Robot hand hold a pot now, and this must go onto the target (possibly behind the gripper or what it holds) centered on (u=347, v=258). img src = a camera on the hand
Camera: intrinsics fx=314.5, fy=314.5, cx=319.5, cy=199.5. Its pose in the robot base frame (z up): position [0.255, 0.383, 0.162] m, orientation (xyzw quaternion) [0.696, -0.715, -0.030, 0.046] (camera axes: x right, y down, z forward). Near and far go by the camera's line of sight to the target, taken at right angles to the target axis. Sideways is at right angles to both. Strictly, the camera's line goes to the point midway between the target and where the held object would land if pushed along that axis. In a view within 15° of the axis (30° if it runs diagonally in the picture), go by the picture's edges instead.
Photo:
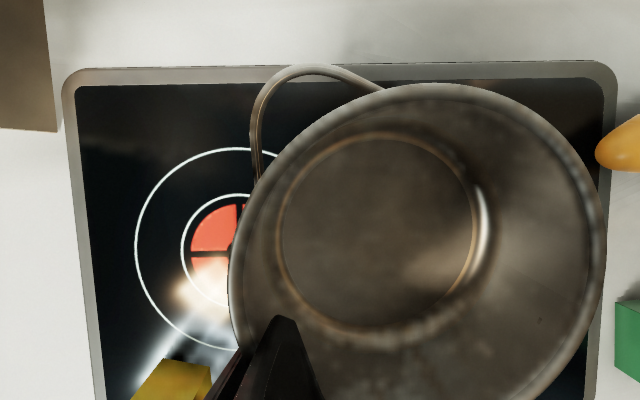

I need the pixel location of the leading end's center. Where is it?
x=379, y=237
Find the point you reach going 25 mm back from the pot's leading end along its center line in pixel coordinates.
x=397, y=256
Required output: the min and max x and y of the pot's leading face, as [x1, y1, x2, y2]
[271, 127, 482, 334]
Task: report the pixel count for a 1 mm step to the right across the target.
1.9
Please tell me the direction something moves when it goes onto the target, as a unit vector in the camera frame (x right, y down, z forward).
[-0.02, -0.11, 0.99]
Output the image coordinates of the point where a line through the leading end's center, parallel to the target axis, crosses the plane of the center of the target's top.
x=374, y=231
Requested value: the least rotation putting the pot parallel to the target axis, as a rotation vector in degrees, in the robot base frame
[-4, 4, 0]
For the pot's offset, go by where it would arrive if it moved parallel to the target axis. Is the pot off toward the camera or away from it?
toward
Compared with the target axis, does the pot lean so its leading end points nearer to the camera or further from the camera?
nearer
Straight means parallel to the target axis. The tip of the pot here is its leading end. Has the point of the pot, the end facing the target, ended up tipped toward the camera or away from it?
Toward the camera
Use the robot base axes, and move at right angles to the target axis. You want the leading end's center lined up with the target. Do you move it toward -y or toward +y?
+y
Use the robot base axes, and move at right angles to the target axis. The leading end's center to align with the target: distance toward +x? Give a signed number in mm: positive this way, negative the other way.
-14.0
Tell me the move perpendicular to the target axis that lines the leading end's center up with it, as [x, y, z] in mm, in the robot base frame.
[-14.0, 14.2, 0.0]
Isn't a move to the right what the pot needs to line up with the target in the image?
No
